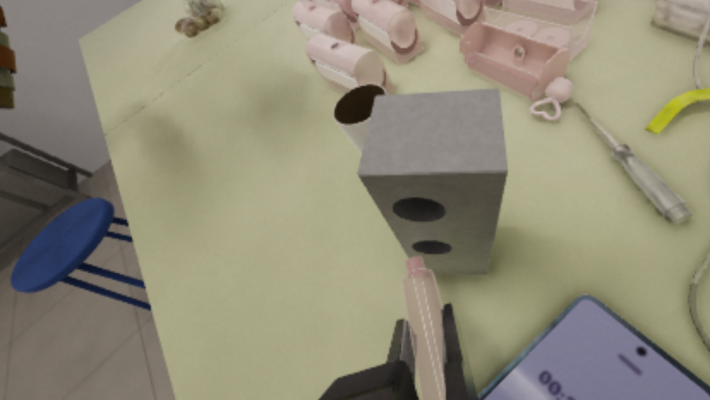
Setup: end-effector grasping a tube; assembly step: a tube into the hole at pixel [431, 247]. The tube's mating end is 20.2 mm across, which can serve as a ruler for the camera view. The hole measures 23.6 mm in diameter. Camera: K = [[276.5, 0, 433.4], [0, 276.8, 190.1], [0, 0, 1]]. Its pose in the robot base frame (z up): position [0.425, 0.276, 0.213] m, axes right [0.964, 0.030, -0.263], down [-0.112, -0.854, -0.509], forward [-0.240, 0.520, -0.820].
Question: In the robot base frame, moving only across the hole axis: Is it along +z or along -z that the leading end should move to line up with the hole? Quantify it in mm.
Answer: Hard to tell from this view: probably between 7.0 mm +z and 17.0 mm +z. I'd look again from closer, or from another side.
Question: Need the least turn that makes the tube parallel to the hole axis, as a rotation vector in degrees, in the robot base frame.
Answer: [-2, 0, -17]
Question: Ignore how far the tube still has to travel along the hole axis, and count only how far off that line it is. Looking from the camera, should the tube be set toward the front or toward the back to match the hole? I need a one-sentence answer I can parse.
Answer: It should be set toward the front.
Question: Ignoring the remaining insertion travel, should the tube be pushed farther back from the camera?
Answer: No.
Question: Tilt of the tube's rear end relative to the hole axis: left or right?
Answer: right
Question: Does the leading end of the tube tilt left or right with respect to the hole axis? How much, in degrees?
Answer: left, 17°
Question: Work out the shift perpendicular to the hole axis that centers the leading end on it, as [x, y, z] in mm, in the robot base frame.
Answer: [14.0, -0.3, 9.2]
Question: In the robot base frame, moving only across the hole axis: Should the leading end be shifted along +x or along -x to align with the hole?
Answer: +x
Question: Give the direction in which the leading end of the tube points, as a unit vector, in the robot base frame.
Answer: [-0.27, 0.96, 0.03]
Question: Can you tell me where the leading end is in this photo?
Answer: [413, 259]
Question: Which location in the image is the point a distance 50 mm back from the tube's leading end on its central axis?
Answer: [433, 350]
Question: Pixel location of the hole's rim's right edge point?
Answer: [452, 249]
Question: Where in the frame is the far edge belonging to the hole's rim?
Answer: [430, 254]
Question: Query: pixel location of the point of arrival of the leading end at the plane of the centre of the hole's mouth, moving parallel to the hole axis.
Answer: [414, 253]
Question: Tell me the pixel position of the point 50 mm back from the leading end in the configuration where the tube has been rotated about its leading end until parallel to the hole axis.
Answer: [405, 353]
